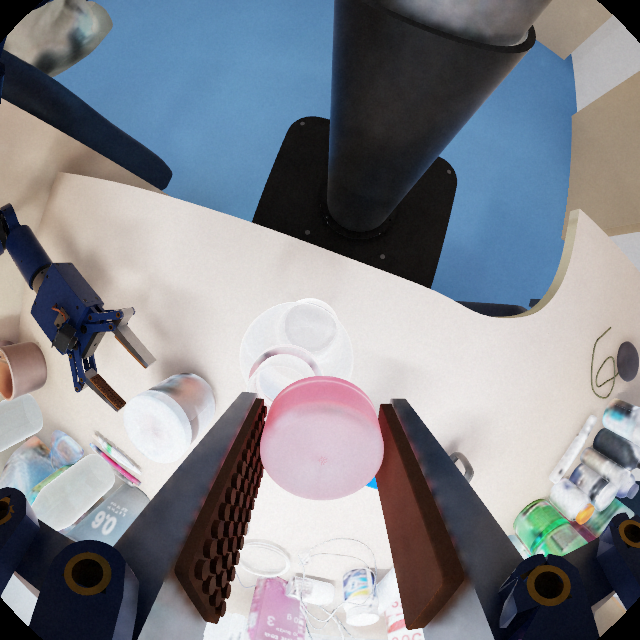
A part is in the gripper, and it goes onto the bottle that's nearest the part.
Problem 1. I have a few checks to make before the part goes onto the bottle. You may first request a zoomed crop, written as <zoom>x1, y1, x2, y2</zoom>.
<zoom>210, 300, 440, 530</zoom>
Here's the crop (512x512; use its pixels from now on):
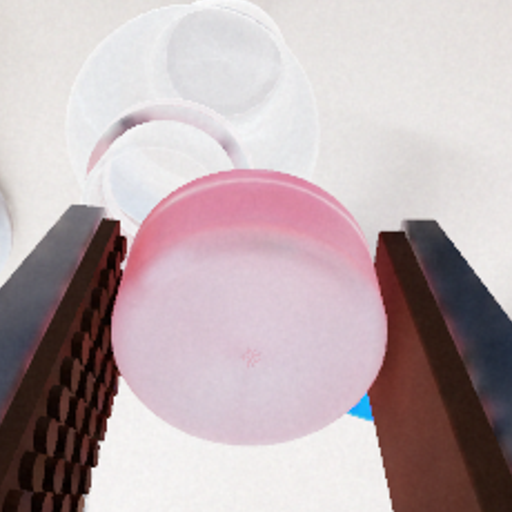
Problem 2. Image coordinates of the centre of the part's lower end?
(249, 280)
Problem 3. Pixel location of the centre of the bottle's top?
(156, 215)
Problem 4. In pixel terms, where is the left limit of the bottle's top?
(80, 197)
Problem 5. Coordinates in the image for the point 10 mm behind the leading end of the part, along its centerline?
(249, 322)
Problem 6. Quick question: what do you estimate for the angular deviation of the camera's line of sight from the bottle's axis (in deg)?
22
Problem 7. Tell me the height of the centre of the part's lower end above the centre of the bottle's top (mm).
23.8
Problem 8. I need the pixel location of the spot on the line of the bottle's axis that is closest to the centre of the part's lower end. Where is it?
(130, 276)
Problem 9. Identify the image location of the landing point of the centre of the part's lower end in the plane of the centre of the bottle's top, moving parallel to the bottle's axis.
(250, 217)
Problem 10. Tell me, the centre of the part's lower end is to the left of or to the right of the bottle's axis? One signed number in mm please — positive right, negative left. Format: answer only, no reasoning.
15.2
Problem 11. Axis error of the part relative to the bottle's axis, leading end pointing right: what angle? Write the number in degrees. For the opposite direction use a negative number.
-1
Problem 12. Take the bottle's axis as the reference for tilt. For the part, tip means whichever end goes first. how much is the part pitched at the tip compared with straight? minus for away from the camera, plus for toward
+4°
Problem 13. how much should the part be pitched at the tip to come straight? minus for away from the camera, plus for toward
-4°
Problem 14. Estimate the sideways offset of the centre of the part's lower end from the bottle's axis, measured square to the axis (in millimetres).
15.6
